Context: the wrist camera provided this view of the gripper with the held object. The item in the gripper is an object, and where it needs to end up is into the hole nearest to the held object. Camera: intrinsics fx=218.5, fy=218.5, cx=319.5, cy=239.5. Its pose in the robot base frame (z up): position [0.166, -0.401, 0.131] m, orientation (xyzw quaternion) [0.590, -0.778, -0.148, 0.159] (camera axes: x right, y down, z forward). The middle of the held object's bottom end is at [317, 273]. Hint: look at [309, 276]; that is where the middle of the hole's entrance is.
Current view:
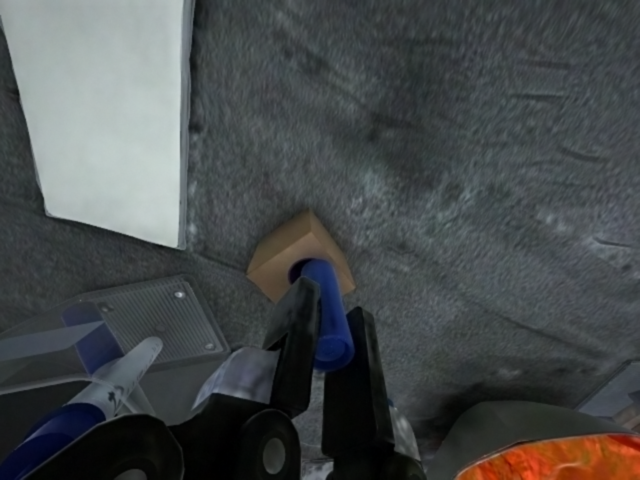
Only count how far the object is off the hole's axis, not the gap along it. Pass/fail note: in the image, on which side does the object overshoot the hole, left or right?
Right
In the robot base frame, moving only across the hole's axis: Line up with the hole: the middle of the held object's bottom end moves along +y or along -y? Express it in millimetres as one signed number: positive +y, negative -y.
4.9
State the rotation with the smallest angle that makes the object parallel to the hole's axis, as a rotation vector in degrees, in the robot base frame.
[-1, 0, 0]
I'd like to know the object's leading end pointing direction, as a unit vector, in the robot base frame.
[-0.01, 0.01, -1.00]
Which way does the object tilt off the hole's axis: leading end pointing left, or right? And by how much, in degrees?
1 degree left
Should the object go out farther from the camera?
Yes
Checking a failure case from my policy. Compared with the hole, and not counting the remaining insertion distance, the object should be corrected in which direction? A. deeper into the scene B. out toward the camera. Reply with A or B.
A
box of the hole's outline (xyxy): [289, 259, 328, 291]
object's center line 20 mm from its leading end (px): [321, 300]
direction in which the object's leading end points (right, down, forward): [-0.09, -0.41, 0.91]
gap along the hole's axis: 2.5 mm
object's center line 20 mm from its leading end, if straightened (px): [321, 301]
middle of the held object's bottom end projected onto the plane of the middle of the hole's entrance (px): [317, 271]
